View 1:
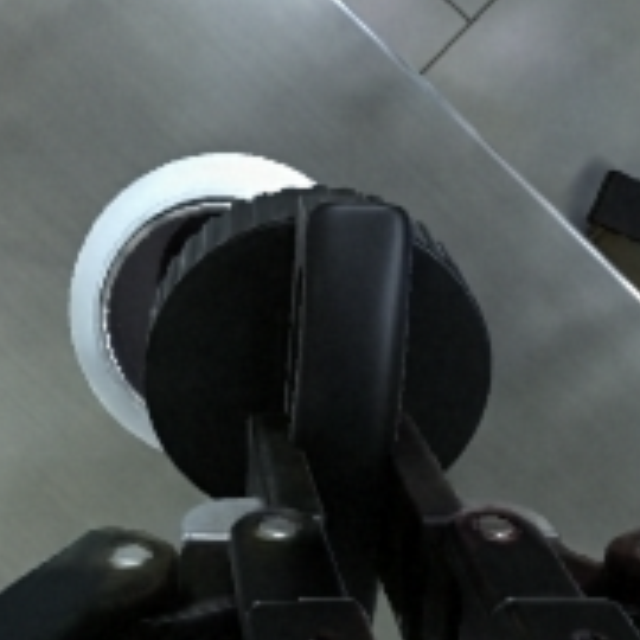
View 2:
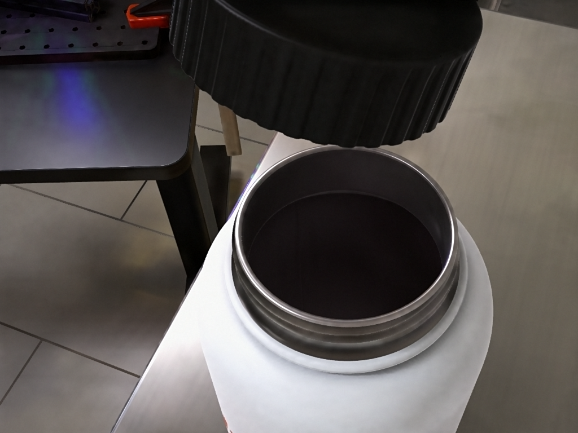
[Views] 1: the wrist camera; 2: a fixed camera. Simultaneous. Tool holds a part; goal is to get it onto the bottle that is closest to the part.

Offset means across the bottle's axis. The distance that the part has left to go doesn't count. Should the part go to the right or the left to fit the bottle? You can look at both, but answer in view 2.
It should go to the right.

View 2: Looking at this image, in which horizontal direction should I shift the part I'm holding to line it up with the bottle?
To the right.

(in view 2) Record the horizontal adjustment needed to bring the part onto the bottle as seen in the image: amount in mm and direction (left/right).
8.2 mm right

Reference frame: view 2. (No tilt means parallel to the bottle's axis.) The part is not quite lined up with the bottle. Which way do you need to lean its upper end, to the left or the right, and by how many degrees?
To the left, 15°

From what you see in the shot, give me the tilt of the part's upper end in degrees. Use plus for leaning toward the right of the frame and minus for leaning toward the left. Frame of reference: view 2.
15°

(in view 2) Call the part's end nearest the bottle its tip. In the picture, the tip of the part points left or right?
left

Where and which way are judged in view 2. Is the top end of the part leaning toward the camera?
No

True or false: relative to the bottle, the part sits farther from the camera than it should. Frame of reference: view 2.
True

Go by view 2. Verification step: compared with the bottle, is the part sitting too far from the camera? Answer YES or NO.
YES
